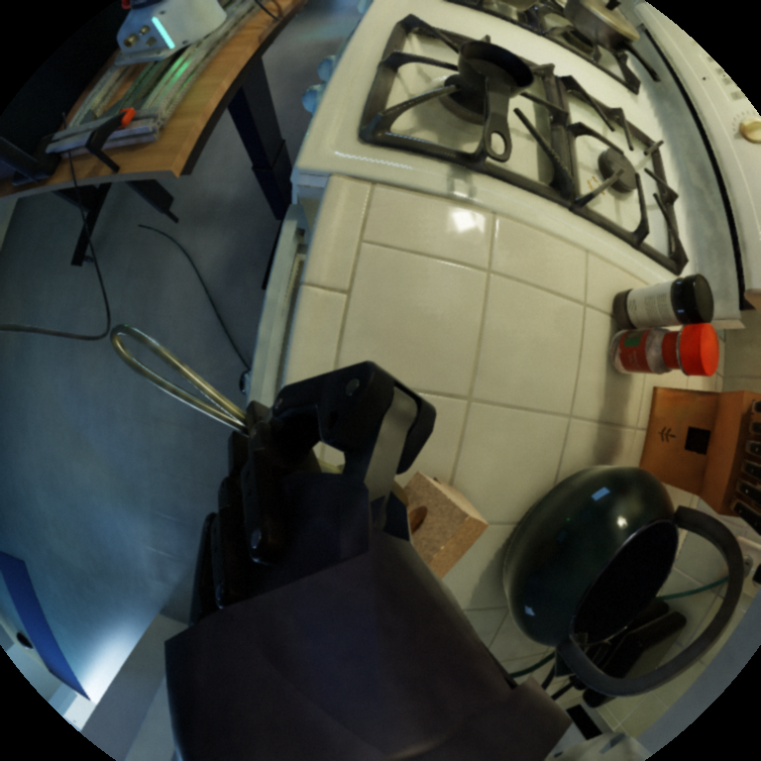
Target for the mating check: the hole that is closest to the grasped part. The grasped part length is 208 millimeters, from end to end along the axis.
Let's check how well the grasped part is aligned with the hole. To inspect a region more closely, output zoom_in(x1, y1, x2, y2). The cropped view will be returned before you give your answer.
zoom_in(310, 460, 460, 610)
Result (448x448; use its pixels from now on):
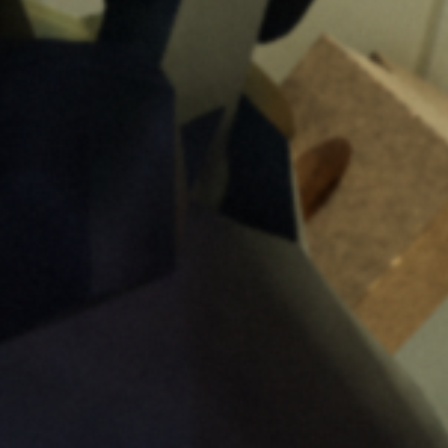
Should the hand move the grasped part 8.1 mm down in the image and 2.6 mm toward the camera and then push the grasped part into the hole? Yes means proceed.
No. Swing the grasped part's rear end 3° down in the image and 20° toward the camera, pivoting on its leading end. Then make that move, and guide it straight in.
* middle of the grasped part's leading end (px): [286, 153]
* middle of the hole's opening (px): [296, 194]
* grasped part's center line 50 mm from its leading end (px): [95, 59]
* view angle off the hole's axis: 34°
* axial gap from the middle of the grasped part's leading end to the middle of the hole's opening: 5.5 mm
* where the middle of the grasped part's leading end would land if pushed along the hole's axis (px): [300, 158]
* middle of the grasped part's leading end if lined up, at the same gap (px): [282, 190]
